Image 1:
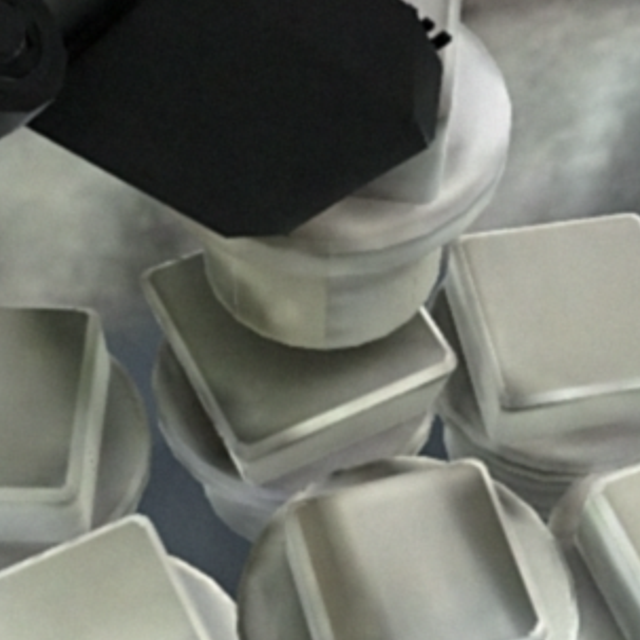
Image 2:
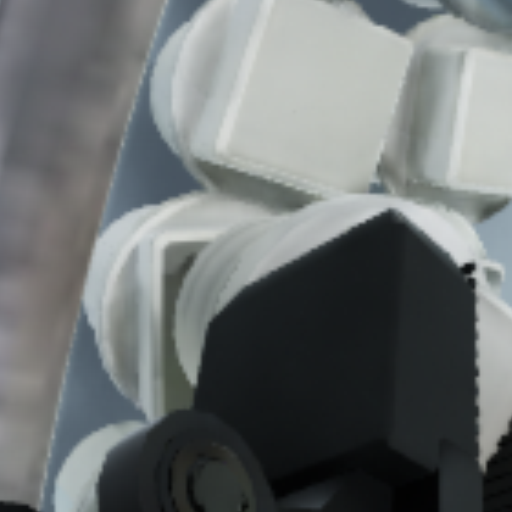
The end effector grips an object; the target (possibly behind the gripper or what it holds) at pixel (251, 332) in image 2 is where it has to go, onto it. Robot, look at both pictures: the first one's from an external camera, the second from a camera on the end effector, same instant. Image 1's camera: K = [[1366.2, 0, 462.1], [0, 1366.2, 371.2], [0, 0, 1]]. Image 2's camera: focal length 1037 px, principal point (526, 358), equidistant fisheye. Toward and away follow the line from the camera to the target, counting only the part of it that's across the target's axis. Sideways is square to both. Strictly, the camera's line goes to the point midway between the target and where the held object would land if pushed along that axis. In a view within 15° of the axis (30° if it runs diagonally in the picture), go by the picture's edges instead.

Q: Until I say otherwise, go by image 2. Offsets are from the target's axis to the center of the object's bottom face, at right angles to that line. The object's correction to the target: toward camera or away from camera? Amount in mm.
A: Away from camera, 2.5 mm.

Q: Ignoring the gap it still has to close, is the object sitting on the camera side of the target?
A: Yes

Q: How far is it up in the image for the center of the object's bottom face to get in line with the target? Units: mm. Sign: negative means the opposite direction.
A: -2.0

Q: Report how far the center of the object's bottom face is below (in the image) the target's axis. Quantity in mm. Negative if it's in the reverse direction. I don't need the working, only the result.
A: -2.0

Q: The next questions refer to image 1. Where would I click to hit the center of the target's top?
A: (297, 314)

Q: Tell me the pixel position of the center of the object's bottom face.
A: (322, 257)

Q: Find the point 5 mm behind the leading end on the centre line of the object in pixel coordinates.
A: (323, 220)

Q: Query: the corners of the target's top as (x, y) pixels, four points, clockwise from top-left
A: (132, 268), (350, 187), (465, 361), (236, 461)

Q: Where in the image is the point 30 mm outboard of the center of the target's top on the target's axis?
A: (296, 61)

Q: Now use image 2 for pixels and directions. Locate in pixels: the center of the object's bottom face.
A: (263, 315)

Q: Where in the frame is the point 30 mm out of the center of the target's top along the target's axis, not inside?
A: (425, 418)

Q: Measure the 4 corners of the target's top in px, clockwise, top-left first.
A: (155, 234), (344, 224), (336, 417), (157, 446)

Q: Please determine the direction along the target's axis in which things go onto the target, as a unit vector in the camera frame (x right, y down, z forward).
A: [-0.66, -0.24, 0.71]

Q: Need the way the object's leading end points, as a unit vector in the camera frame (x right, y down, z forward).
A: [-0.66, -0.24, 0.71]

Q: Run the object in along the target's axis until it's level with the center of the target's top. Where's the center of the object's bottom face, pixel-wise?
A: (241, 304)

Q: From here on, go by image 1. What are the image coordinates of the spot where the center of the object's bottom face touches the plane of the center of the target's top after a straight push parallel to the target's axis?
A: (322, 291)
